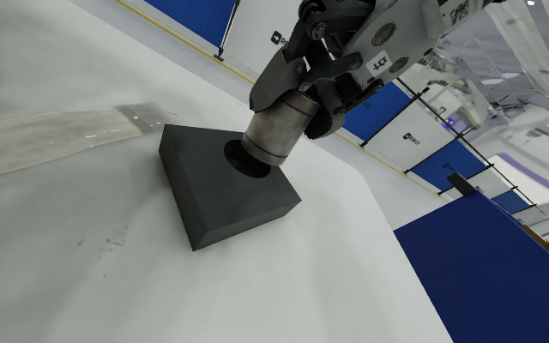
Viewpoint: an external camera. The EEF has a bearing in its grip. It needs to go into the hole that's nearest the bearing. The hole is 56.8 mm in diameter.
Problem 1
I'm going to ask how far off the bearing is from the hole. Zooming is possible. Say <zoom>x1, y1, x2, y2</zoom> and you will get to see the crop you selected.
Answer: <zoom>200, 70, 330, 200</zoom>
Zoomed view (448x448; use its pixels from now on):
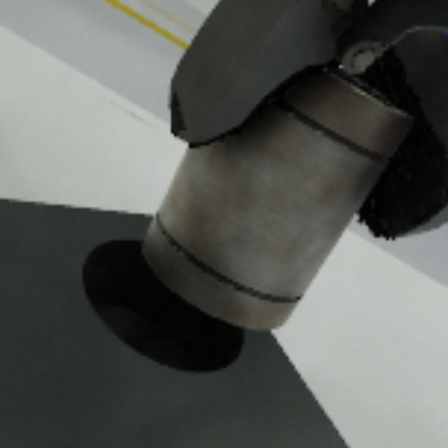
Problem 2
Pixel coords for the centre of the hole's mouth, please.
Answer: [168, 302]
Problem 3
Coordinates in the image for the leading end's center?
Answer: [217, 279]
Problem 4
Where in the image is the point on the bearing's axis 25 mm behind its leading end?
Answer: [254, 212]
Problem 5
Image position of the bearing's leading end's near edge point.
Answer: [197, 309]
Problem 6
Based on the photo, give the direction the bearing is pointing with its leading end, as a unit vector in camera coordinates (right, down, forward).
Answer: [-0.48, 0.76, 0.45]
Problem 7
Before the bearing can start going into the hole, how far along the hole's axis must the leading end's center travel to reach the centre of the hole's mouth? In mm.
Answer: 13.5 mm
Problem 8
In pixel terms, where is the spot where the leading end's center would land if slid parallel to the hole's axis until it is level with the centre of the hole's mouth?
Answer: [197, 308]
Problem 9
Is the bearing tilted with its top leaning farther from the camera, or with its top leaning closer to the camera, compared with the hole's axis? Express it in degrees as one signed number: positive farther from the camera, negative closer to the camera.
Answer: 8
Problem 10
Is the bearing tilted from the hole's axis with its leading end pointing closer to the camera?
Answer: yes
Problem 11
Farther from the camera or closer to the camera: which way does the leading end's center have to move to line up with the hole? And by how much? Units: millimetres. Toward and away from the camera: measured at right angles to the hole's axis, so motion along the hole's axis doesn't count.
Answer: 6.6 mm closer
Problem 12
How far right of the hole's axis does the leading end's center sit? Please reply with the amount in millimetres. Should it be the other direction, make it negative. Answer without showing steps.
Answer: 8.8
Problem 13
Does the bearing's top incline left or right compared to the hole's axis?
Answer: left
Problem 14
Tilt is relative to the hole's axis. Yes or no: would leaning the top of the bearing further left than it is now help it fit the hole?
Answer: no
